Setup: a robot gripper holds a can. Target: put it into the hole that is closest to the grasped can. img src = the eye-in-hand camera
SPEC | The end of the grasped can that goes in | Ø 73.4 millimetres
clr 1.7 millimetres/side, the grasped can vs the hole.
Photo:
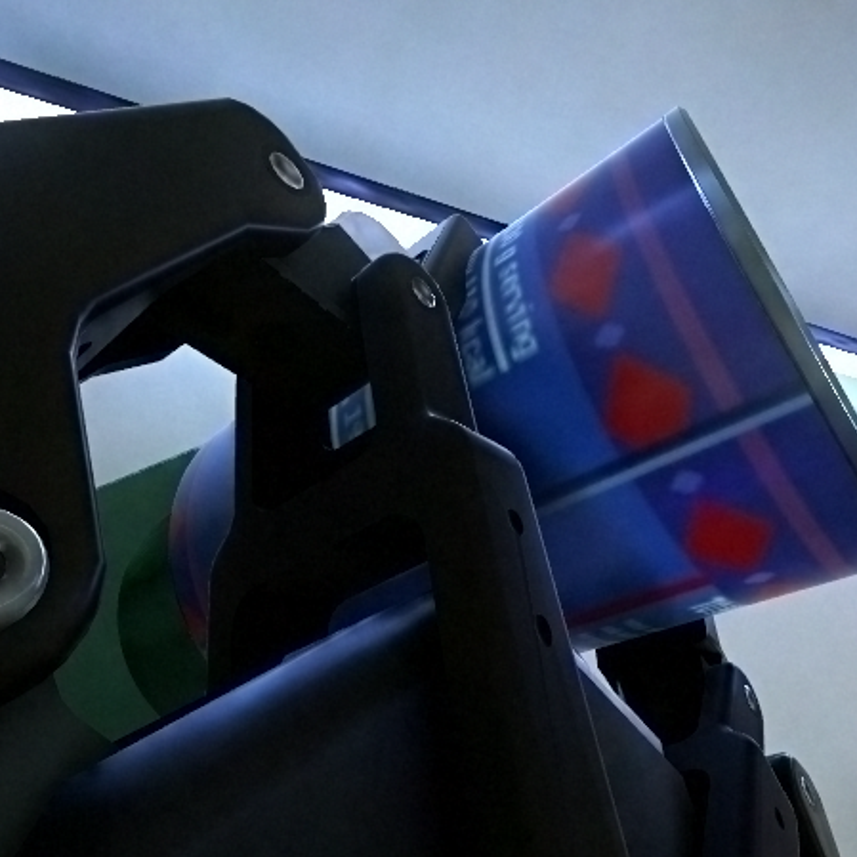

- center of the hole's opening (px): [280, 607]
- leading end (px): [317, 553]
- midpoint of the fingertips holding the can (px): [548, 385]
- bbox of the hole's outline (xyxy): [118, 490, 406, 766]
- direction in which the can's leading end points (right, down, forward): [-0.78, 0.43, 0.45]
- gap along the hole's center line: 28 mm
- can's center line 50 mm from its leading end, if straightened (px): [428, 413]
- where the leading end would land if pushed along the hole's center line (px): [269, 613]
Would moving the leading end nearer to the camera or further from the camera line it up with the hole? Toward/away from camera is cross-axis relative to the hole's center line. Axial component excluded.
further
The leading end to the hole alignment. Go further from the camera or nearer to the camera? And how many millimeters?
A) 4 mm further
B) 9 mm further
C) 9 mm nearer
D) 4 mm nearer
A
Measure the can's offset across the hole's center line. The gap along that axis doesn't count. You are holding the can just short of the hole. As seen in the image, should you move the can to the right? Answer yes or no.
Yes
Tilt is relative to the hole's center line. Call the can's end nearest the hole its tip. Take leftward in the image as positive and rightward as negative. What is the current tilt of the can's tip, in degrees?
18°
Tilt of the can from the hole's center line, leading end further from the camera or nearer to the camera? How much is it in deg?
further, 3°
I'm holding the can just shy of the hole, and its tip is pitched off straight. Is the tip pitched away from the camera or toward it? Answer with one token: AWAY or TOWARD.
AWAY
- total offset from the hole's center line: 4 mm
